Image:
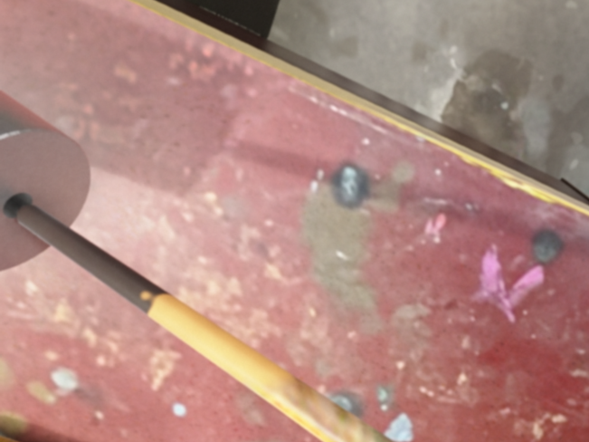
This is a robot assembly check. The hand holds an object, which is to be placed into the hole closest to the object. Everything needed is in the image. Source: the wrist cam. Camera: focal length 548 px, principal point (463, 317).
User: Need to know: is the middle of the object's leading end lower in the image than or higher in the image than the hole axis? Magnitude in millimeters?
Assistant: 0.4 mm lower

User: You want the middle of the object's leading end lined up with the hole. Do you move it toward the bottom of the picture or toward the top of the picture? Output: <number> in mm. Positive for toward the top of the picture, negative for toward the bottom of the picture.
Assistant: 0.4

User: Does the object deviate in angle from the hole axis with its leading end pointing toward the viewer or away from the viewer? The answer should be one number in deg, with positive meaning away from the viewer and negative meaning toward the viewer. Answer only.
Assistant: 7

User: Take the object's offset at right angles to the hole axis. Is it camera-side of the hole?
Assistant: No.

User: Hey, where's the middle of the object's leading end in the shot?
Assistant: (24, 211)

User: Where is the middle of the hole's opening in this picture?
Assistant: (18, 205)

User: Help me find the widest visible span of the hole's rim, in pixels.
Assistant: 33

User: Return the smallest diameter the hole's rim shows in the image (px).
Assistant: 21

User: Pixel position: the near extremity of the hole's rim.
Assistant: (8, 198)

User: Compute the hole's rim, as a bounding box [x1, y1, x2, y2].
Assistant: [2, 192, 32, 218]

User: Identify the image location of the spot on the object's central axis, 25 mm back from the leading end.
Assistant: (89, 256)

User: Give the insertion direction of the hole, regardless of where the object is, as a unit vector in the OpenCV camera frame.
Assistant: [-0.82, -0.57, -0.01]

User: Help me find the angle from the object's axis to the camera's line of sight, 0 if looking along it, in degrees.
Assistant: 48

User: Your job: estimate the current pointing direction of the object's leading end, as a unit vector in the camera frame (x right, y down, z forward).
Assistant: [-0.83, -0.54, 0.10]

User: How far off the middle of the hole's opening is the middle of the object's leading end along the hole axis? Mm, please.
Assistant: 1.2 mm

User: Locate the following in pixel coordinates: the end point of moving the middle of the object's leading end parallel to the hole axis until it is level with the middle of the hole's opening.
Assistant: (20, 209)
